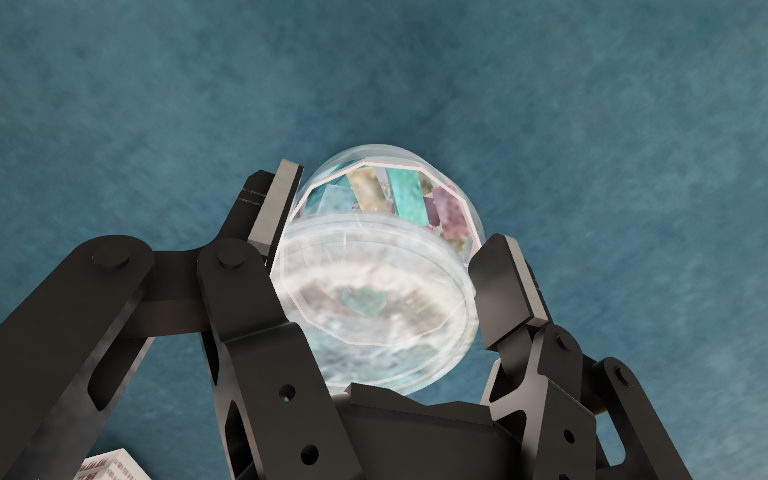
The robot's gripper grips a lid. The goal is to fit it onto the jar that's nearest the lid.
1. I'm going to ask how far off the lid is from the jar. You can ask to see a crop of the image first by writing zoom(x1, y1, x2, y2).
zoom(130, 50, 560, 480)
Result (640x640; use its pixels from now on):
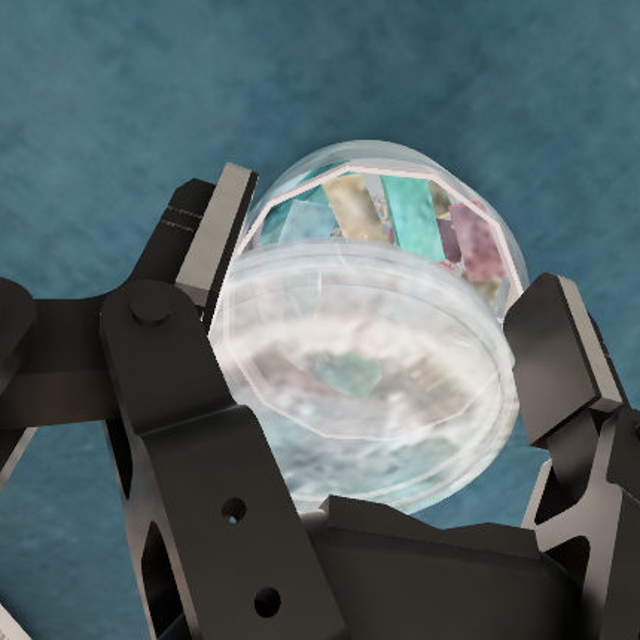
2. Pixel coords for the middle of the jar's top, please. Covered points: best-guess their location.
(373, 319)
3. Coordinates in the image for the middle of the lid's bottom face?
(333, 391)
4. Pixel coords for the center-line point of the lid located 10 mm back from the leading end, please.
(333, 419)
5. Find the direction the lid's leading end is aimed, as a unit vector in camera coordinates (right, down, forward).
[-0.08, -0.56, 0.82]
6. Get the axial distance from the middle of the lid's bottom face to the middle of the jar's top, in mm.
16.4
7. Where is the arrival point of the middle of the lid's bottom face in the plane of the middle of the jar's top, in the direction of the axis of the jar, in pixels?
(334, 363)
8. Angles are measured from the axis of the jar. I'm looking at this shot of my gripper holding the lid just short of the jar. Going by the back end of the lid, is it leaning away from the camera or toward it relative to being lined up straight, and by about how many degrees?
Away from the camera, 14°
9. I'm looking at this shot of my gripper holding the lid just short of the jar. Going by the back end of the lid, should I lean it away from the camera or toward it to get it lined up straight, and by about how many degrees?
Toward the camera, 14°
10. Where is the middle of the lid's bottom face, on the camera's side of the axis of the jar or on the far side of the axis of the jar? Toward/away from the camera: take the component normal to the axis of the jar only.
far side
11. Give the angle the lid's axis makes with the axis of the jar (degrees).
14
